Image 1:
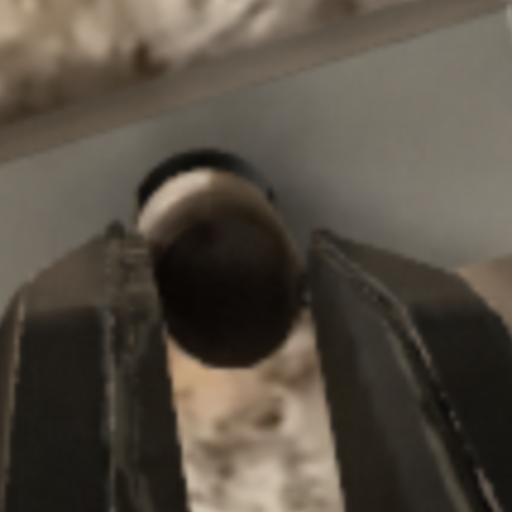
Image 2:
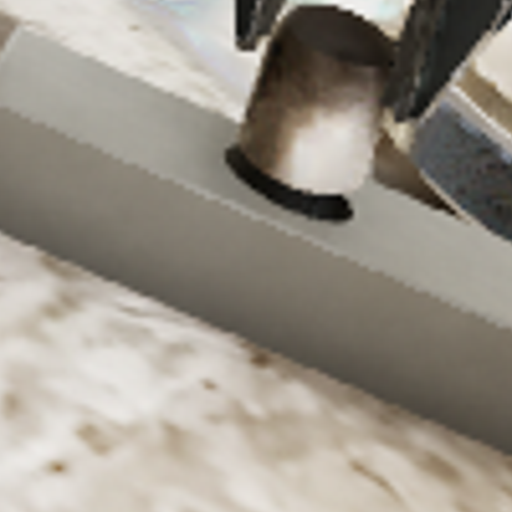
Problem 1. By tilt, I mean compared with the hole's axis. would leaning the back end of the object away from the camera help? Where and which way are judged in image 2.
yes
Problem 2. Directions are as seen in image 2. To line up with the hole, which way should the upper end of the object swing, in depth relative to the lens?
Away from the lens
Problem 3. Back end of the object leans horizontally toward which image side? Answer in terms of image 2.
Left
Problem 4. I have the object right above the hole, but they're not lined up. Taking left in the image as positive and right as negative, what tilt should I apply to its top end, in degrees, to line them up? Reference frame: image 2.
-5°
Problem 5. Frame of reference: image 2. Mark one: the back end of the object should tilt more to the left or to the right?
right
